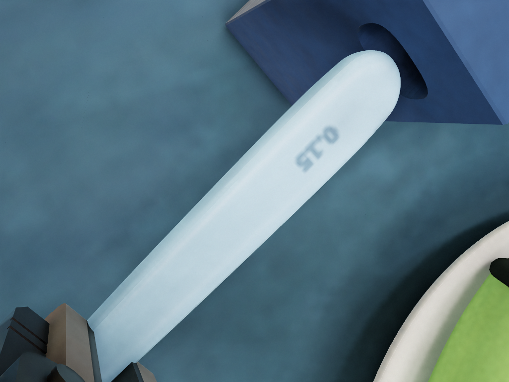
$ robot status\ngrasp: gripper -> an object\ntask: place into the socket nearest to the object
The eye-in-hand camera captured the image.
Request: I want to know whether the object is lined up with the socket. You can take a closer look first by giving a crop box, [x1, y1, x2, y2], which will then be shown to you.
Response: [170, 0, 470, 300]
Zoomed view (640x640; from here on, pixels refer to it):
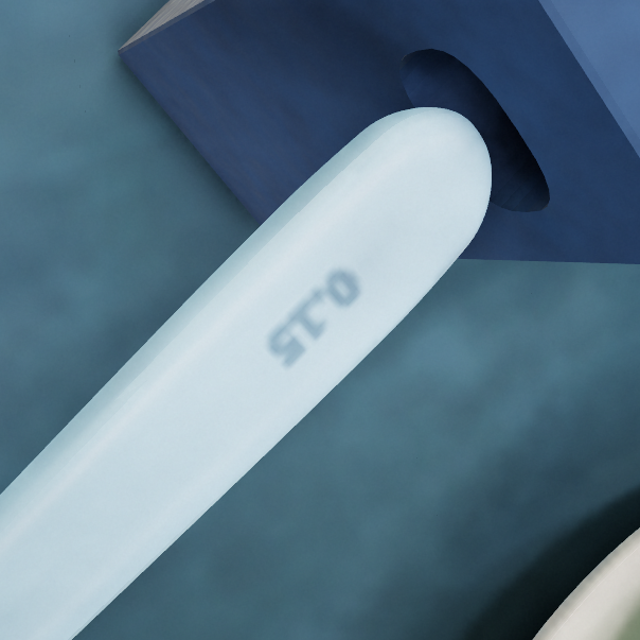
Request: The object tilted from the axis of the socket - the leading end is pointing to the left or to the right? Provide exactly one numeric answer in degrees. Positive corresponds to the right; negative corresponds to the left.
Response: 3
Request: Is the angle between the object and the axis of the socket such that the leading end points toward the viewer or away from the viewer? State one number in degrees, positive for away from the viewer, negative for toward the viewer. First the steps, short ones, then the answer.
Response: If it were straight, the object would be seen about 61° from end-on
It's seen about 68° from end-on
Its rear end leans 68 - 61 = 7° away from the viewer, so its leading end points toward the viewer
Answer: -7
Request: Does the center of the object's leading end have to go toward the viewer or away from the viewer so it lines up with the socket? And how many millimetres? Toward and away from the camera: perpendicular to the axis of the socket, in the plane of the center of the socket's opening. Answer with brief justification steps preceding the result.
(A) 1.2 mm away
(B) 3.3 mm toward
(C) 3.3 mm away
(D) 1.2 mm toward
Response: Leading end at (475, 130), socket at (473, 134)
Gap along the axis ≈ 1.4 mm
Pushed straight in, it lands at (485, 119)
Its miss has a component of 18.7 px toward the viewer
Scale that way ≈ 5.62 px/mm
Offset = 18.7 / 5.62 = 3.3 mm
Answer: C
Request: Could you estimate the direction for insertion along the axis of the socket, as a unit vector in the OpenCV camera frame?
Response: [0.68, -0.72, 0.14]
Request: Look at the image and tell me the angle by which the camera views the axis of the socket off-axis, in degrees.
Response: 61
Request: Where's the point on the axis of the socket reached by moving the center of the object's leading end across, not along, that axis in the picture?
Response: (463, 144)
